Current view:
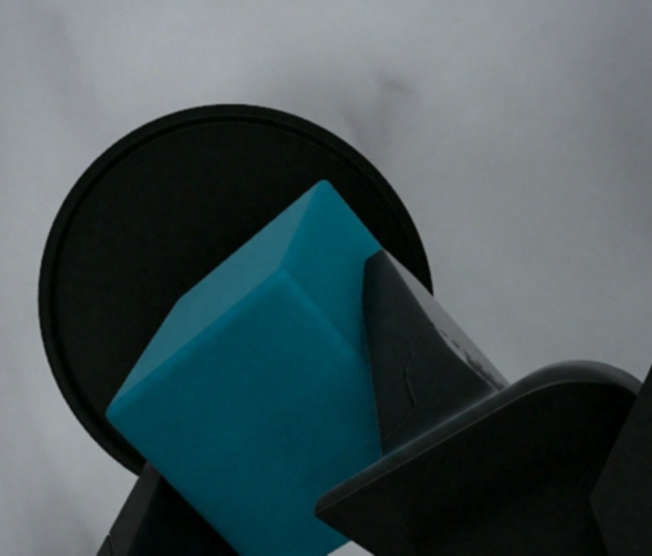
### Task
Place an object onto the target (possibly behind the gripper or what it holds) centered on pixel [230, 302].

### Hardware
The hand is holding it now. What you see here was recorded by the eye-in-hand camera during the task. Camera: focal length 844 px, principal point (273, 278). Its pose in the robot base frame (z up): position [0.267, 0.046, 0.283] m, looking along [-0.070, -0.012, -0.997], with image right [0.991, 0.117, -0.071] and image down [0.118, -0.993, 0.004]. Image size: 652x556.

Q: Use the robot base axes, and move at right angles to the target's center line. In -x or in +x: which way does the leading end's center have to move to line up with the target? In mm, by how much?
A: -x, 19.4 mm

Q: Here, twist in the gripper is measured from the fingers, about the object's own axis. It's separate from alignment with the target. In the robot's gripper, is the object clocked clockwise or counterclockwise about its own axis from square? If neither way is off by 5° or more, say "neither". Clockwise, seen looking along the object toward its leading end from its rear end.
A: neither

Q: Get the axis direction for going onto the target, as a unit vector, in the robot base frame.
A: [0.00, 0.00, -1.00]

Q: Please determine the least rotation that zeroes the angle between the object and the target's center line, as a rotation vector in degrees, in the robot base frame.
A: [-26, 4, 0]

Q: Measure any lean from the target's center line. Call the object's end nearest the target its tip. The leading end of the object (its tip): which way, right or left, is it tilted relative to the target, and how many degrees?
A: Right, 7.0°

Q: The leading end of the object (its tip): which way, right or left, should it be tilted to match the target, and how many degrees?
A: Left, 7.0°

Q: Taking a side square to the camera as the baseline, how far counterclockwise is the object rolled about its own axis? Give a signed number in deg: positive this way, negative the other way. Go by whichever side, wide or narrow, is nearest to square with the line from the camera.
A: -35.8

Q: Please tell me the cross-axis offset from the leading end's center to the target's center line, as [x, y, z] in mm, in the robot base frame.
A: [-19.4, 0.6, 0.0]

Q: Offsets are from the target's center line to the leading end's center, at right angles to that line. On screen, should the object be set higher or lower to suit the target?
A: higher

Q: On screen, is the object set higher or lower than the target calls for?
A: lower

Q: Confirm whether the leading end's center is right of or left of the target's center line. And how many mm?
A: Right, 19.1 mm

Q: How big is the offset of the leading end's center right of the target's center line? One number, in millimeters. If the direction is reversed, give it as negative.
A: 19.1

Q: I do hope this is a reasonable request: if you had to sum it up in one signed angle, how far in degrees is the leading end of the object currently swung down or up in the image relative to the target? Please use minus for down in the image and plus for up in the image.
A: +24.8°

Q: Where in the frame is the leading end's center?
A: (316, 320)

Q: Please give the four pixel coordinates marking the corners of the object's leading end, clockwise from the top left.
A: (170, 294), (326, 176), (469, 348), (308, 444)

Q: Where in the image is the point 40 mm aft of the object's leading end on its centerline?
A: (280, 443)

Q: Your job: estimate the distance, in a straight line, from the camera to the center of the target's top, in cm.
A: 18.5 cm

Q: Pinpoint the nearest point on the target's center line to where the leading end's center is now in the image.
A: (219, 305)

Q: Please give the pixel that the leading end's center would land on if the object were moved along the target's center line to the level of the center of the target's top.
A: (318, 316)
